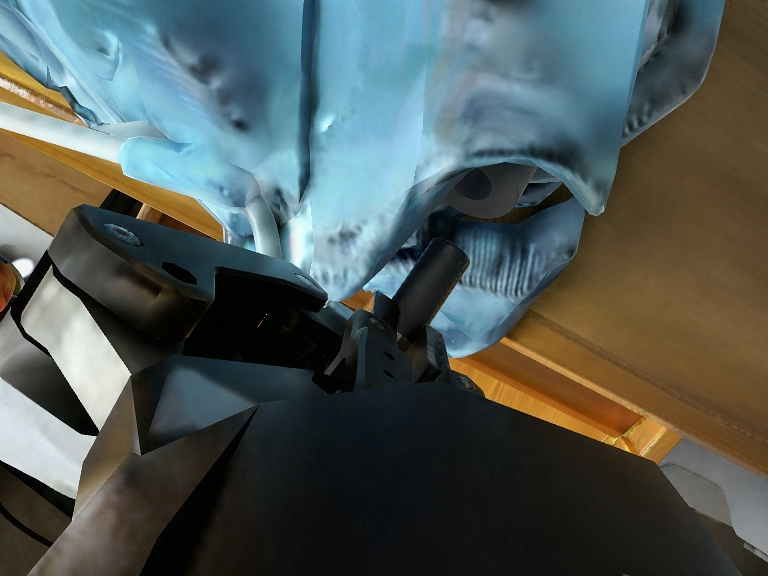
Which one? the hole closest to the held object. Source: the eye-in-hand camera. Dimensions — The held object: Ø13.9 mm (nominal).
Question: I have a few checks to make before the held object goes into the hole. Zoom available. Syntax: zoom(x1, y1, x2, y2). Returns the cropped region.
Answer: zoom(340, 90, 600, 350)
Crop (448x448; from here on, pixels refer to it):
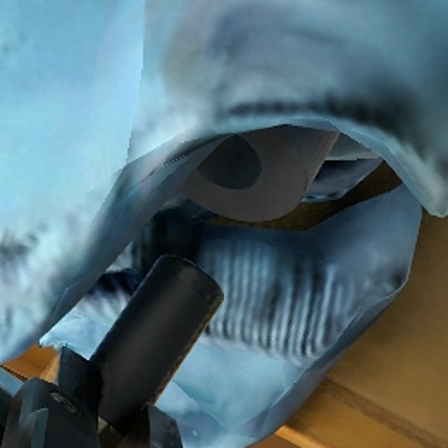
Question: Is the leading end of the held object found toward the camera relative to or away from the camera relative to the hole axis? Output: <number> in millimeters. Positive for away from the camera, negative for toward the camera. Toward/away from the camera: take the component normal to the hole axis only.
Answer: -3
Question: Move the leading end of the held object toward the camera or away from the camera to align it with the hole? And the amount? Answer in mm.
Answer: Away, 3 mm
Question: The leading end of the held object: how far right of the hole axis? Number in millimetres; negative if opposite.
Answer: 7
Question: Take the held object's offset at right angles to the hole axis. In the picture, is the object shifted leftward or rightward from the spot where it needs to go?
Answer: It's shifted rightward.
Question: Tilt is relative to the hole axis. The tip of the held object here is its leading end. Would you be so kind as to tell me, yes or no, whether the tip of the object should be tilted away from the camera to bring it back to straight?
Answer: Yes
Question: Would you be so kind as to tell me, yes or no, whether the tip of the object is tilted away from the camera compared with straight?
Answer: No
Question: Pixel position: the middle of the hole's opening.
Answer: [223, 158]
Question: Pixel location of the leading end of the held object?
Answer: [193, 276]
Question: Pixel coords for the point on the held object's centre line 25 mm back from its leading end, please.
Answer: [116, 389]
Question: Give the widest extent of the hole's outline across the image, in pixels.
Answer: 82 px
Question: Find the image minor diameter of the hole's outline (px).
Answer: 53 px
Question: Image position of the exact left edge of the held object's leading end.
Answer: [161, 254]
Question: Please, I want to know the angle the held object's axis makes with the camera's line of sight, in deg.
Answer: 72°
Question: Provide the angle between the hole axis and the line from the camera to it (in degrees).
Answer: 50°
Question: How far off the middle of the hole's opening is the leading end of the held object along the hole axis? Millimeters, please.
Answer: 28 mm
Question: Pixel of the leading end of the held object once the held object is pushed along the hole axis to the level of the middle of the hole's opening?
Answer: [258, 169]
